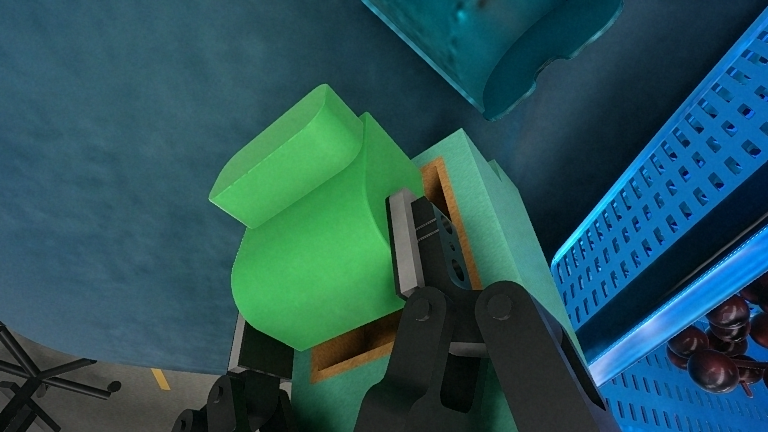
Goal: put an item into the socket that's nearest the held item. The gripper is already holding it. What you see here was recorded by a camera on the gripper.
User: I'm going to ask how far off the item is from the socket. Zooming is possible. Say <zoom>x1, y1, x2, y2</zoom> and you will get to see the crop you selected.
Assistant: <zoom>230, 22, 640, 432</zoom>
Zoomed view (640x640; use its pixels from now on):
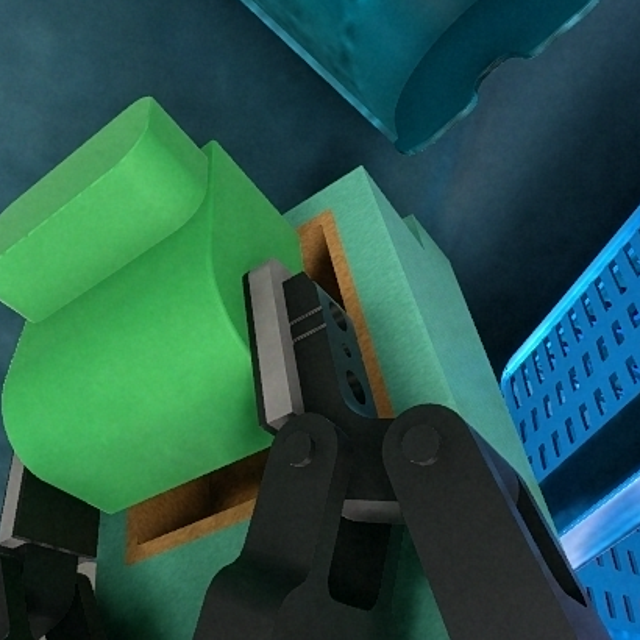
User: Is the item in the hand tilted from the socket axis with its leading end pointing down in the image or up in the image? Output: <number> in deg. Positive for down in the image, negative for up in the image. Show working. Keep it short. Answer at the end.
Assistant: Leading end at [210, 365]
50 mm back along its center line: [62, 248]
If it were straight, that would be at [59, 264]
The difference has a component of 15.2 px up in the image
At about 4.72 px/mm, that's 15.2 / 4.72 = 3.2 mm
Its back end leans asin(3.2 / 50) = 4° that way, so its leading end points down in the image
Answer: +4
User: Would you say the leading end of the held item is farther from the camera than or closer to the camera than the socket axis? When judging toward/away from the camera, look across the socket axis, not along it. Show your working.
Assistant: Leading end at [210, 365], socket at [234, 375]
Gap along the axis ≈ 4.3 mm
Pushed straight in, it lands at [220, 372]
Its miss has a component of 13.6 px farther from the camera
Scale that way ≈ 2.54 px/mm
Offset = 13.6 / 2.54 = 5.4 mm
Answer: farther
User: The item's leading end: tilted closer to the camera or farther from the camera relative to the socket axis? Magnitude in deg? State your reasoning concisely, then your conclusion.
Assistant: Leading end at [210, 365]
50 mm back along its center line: [62, 248]
If it were straight, that would be at [59, 264]
The difference has a component of 8.4 px farther from the camera
At about 1.9 px/mm, that's 8.4 / 1.9 = 4.4 mm
Its back end leans asin(4.4 / 50) = 5° that way, so its leading end points closer to the camera
Answer: closer, 5°
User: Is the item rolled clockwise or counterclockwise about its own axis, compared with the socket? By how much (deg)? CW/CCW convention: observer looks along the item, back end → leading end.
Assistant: clockwise, 1°
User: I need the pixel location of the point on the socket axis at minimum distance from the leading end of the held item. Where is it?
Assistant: [224, 368]
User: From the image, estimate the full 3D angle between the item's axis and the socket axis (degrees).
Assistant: 6°
